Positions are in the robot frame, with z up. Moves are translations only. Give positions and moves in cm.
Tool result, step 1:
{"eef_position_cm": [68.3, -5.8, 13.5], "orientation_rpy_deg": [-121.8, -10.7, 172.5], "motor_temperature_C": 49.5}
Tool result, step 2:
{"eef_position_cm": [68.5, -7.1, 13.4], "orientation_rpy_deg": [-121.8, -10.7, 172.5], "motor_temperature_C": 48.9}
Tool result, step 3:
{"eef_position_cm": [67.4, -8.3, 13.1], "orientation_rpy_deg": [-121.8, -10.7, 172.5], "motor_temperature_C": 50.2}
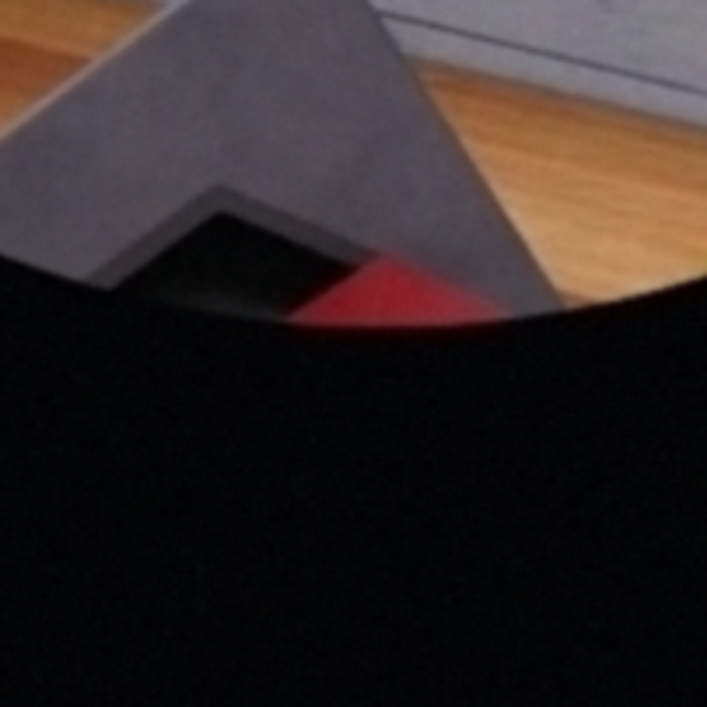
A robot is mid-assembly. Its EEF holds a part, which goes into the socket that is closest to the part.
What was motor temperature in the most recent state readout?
50.2 C
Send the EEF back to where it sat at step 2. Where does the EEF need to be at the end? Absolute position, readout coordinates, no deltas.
[68.5, -7.1, 13.4]
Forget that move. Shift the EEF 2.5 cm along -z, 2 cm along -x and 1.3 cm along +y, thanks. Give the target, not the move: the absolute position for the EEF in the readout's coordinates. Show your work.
Now at [67.4, -8.3, 13.1]
Move by [-2.0, 1.3, -2.5]
x: 67.4 - 2.0 = 65.4
y: -8.3 + 1.3 = -7.0
z: 13.1 - 2.5 = 10.6
Answer: [65.4, -7.0, 10.6]
